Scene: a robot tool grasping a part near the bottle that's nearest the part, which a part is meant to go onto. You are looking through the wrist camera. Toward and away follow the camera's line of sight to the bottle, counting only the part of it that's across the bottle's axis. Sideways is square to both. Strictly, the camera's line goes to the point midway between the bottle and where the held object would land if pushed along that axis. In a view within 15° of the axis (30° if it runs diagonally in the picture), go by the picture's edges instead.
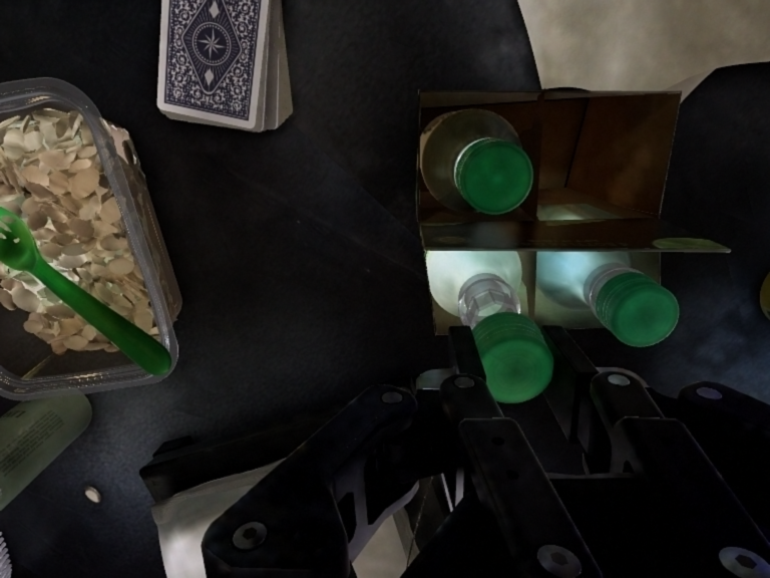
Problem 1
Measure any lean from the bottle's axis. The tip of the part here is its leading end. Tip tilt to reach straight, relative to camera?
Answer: 5° away from the camera.
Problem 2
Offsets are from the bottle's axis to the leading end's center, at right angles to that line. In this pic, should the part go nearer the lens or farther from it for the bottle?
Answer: Farther
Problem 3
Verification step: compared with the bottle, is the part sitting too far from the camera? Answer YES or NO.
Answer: NO
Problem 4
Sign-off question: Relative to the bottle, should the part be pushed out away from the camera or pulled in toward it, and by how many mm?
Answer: Out away from the camera, 3.0 mm
